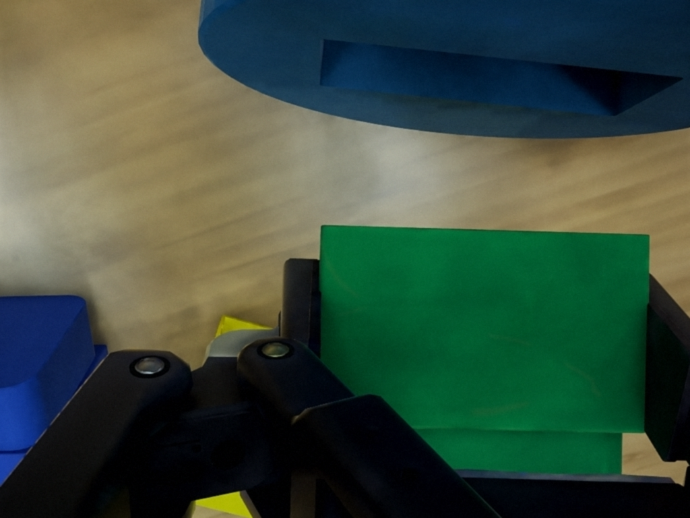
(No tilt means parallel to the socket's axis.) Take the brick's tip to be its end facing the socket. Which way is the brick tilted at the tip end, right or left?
Left

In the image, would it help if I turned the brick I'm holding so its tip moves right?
Yes

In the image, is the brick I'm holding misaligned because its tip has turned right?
No

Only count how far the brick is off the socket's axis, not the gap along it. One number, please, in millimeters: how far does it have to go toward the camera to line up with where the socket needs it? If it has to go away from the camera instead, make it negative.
+9 mm

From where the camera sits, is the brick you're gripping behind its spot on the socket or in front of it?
Behind

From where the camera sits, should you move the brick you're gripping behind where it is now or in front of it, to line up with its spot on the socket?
In front
